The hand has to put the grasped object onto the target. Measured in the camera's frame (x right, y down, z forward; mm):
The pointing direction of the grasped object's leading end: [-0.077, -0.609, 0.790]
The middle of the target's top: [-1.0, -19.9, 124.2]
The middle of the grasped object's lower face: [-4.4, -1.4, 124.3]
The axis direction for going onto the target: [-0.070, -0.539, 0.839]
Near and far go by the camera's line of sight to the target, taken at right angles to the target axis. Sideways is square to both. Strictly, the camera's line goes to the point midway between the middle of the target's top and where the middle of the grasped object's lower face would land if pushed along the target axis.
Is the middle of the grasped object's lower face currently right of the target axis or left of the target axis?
left
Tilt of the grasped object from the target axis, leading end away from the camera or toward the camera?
toward
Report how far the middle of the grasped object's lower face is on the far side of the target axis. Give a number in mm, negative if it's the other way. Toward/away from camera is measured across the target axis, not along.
15.2
